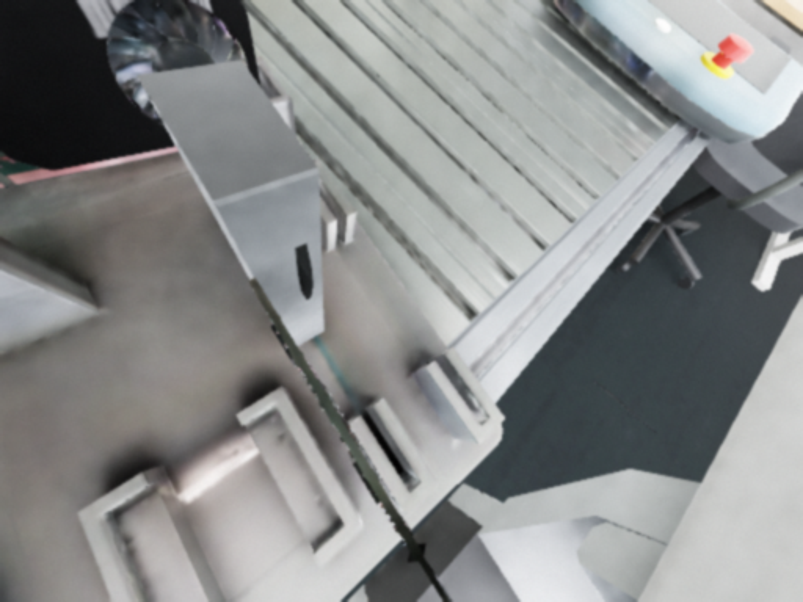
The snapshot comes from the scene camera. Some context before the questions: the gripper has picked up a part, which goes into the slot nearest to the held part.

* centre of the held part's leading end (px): [265, 304]
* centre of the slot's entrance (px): [305, 276]
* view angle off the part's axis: 67 degrees
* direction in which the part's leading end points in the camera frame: [-0.57, -0.81, 0.17]
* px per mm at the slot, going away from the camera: 1.6
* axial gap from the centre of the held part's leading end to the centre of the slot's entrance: 2 mm
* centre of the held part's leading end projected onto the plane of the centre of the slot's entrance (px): [262, 300]
